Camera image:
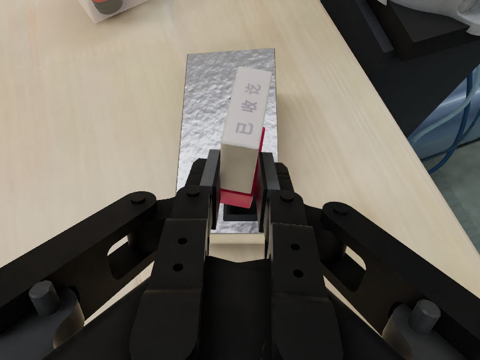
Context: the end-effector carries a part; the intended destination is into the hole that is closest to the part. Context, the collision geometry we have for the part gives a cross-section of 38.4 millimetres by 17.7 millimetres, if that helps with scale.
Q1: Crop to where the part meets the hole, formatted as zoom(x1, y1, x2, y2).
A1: zoom(90, 50, 290, 250)
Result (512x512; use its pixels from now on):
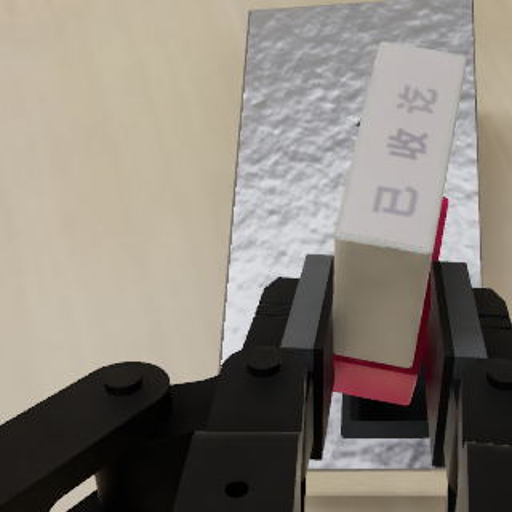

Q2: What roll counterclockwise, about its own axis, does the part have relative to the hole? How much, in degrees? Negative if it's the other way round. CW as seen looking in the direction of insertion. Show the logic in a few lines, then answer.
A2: Across its leading end, its midline runs from (345,308) to (424,323)
Matched to the hole, that would run from (344,315) to (424,317)
So it's rolled about 10° clockwise
Final answer: -10

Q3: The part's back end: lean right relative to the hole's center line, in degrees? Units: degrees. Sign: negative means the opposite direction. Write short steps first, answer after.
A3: Leading end at (384,316)
50 mm back along its center line: (398,197)
If it were straight, that would be at (351,209)
The difference has a component of 48.4 px right
At about 6.39 px/mm, that's 48.4 / 6.39 = 7.6 mm
Its back end leans asin(7.6 / 50) = 9° that way, so its leading end points left
Final answer: 9

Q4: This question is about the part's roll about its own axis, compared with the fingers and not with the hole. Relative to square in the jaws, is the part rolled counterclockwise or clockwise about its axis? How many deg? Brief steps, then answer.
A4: Across its leading end, its midline runs from (345,308) to (424,323)
Square in the fingers, that would run from (344,313) to (424,318)
So it's rolled about 8° clockwise
Final answer: Clockwise, 8°
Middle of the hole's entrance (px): (390,339)
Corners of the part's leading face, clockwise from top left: (362,233), (437,247), (409,406), (327,391)
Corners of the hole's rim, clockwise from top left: (353,264), (429,262), (431,420), (349,421)
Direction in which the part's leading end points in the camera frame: [-0.04, 0.35, 0.94]
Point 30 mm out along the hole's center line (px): (376,294)
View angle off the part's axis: 22°
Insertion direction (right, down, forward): [0.11, 0.31, 0.94]
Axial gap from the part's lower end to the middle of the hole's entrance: 16.7 mm
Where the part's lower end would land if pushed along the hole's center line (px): (392,339)
